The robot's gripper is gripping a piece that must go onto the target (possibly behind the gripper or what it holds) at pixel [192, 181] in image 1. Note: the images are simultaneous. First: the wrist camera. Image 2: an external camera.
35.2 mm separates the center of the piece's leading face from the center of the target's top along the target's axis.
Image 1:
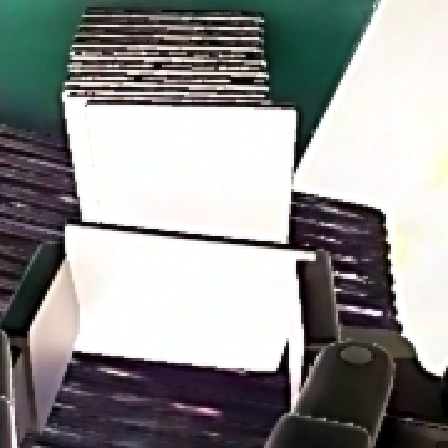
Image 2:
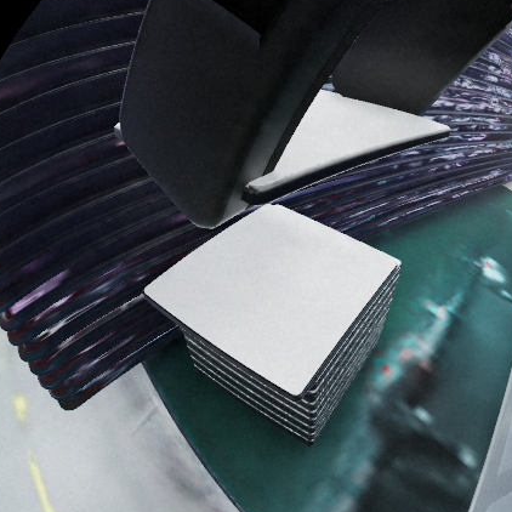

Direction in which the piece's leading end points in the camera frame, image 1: [0.03, -0.66, 0.75]
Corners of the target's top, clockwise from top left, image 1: (82, 102), (298, 108), (288, 248), (102, 242)
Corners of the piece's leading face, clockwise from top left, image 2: (113, 136), (293, 92), (450, 138), (257, 211)
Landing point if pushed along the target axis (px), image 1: (193, 184)
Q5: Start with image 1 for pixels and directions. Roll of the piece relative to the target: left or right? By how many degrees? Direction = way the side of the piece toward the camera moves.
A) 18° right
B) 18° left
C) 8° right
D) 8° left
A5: C
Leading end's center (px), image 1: (181, 299)
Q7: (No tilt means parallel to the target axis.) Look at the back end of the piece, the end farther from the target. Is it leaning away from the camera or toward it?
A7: Away
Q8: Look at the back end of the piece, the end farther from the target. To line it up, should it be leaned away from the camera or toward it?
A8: Toward it
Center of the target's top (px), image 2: (275, 273)
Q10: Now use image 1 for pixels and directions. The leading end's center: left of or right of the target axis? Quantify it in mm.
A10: Right, 0.4 mm
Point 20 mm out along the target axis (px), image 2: (279, 197)
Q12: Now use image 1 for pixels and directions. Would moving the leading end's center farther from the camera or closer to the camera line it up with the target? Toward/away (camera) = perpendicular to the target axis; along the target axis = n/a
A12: Closer
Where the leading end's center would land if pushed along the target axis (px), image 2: (270, 272)
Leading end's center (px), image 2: (282, 122)
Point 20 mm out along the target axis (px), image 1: (185, 242)
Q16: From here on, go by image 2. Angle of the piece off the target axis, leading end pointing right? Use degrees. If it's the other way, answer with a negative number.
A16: 3
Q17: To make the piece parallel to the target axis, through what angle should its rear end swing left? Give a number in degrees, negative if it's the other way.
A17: -3
